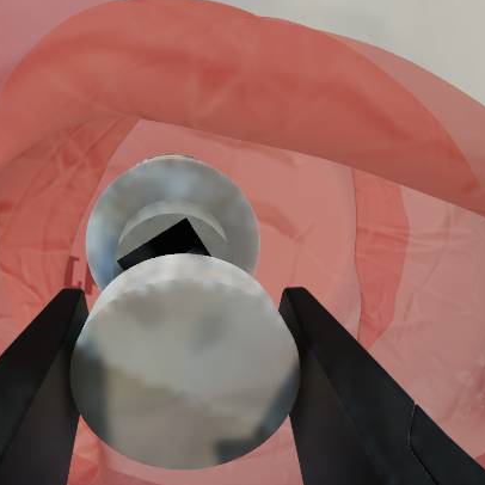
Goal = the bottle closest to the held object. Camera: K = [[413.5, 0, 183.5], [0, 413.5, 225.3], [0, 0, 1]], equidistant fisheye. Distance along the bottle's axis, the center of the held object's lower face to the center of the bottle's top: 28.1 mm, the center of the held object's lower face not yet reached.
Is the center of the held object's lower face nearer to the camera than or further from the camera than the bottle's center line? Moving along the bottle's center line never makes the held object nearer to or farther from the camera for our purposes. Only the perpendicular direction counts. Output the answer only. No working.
further
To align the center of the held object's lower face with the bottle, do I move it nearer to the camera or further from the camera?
nearer
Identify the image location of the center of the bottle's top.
(173, 273)
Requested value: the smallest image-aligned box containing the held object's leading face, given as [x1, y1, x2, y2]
[85, 253, 281, 425]
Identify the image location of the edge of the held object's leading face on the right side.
(282, 344)
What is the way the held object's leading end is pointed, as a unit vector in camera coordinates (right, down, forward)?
[-0.02, -0.20, 0.98]
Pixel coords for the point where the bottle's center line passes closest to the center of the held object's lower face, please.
(173, 318)
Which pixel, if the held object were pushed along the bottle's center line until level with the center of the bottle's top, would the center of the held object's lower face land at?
(181, 297)
